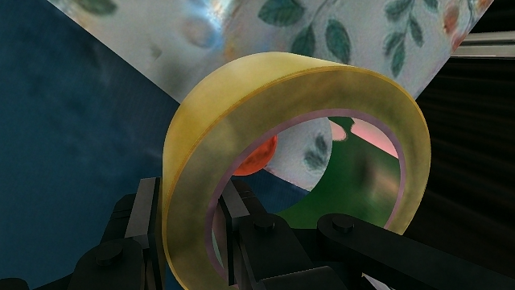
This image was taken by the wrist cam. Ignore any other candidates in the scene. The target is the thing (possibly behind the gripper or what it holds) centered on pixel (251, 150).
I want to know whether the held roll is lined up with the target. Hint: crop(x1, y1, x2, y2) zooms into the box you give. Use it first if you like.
crop(160, 30, 420, 290)
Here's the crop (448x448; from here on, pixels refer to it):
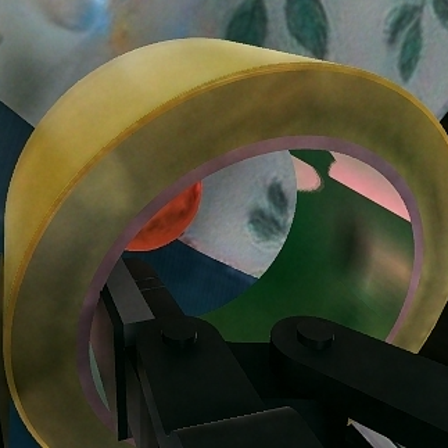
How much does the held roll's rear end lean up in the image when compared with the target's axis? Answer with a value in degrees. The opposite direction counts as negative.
-4.8
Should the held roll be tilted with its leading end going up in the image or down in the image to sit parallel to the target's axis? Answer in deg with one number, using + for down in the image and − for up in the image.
4.8
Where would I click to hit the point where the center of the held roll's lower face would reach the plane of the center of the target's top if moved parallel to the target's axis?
(167,200)
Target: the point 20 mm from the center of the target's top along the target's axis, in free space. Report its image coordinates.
(178,229)
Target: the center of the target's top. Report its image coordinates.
(157,207)
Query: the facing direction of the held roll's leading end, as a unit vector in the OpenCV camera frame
[-0.31, -0.39, 0.87]
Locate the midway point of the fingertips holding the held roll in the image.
(47,302)
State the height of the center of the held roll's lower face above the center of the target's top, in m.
0.0192
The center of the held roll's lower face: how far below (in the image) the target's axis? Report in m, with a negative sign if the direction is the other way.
-0.0020
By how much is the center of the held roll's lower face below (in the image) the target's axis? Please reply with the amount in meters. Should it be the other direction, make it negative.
-0.0020
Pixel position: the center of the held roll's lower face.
(188,220)
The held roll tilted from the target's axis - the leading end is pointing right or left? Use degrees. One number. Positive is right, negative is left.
1.0
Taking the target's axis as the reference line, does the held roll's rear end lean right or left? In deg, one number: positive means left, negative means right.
1.0
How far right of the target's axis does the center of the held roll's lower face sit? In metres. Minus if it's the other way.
0.0034
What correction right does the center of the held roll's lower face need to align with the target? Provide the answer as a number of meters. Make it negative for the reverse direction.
-0.0034
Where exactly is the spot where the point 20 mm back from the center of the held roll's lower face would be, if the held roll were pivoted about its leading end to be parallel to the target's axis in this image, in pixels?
(216,248)
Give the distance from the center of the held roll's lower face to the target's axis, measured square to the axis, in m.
0.0040
